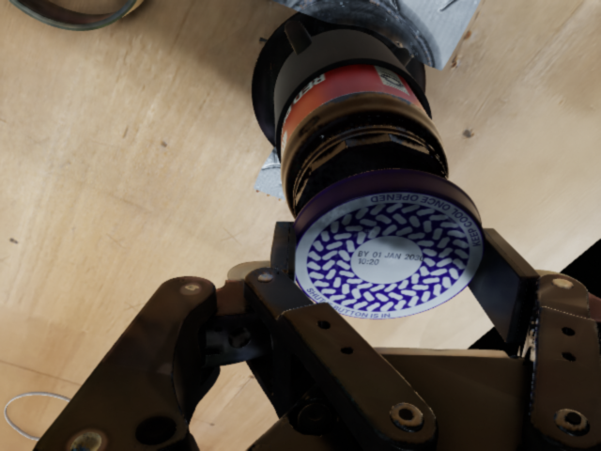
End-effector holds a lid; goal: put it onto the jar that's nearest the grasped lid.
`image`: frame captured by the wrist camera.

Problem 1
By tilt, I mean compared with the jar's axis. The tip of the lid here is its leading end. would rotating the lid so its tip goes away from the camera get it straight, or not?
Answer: yes
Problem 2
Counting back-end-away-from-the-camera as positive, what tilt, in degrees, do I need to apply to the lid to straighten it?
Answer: -8 degrees
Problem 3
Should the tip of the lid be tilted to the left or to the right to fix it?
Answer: The tip should be tilted to the left.
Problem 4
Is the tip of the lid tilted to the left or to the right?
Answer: The tip is tilted to the right.
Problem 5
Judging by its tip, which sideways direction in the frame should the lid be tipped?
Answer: Left
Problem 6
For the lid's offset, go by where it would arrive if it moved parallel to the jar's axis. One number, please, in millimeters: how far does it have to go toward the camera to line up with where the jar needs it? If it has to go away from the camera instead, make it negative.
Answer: +1.0 mm
